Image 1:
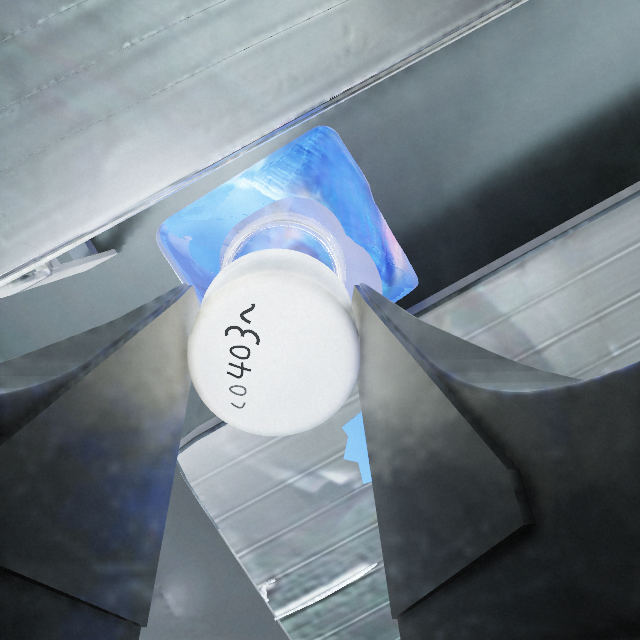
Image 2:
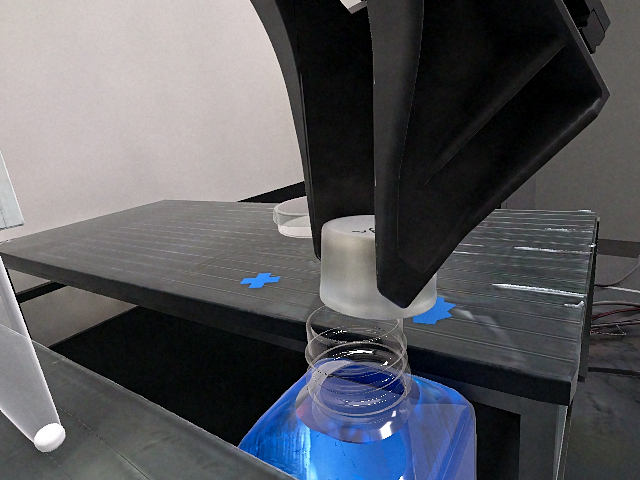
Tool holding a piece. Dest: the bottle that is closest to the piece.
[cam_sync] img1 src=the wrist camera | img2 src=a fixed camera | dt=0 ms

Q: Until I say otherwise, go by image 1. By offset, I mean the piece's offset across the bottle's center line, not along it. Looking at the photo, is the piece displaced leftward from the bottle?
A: Yes

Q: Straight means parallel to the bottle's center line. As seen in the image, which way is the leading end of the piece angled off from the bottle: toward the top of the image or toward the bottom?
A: top

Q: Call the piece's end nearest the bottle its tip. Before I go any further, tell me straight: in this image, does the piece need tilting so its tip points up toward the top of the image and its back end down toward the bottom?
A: No

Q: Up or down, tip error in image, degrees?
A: Up 6.0°

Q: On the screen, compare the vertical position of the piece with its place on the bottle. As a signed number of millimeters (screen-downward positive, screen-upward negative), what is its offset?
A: +9.9 mm
